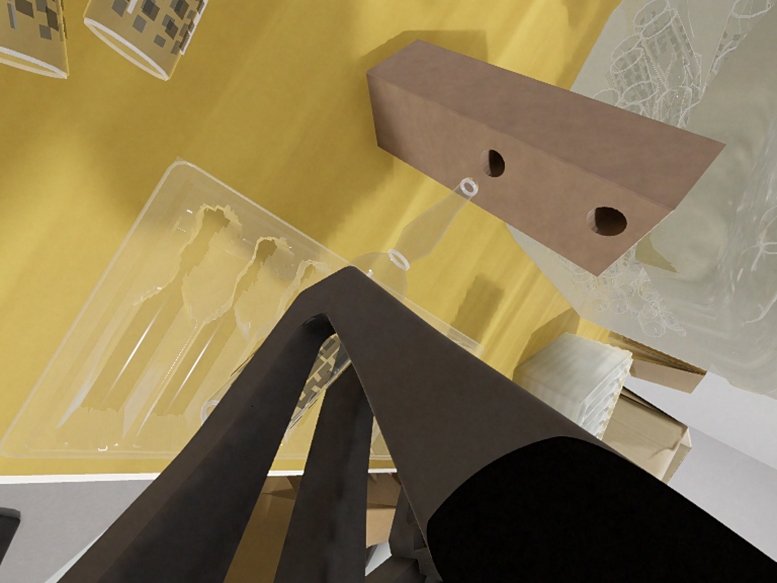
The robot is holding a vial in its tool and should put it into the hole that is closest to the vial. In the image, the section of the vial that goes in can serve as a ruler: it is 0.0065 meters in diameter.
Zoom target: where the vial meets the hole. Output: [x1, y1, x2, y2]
[350, 90, 570, 310]
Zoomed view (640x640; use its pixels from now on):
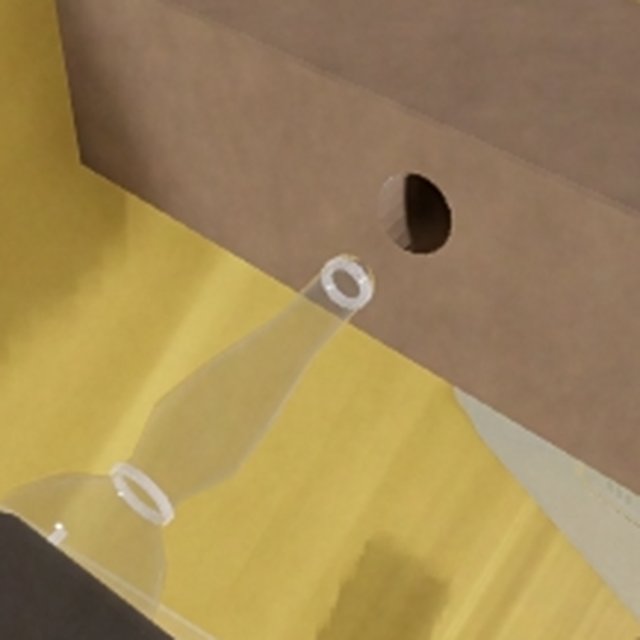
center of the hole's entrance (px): (413, 215)
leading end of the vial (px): (365, 264)
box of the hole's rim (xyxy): [377, 172, 452, 254]
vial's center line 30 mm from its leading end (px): (156, 479)
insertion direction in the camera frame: [0.72, -0.66, 0.24]
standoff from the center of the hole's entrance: 11.7 mm
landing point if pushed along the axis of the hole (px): (441, 197)

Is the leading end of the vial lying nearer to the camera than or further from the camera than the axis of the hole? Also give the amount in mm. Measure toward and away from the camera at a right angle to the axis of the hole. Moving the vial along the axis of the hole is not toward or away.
nearer, 3.9 mm
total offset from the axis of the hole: 4.0 mm
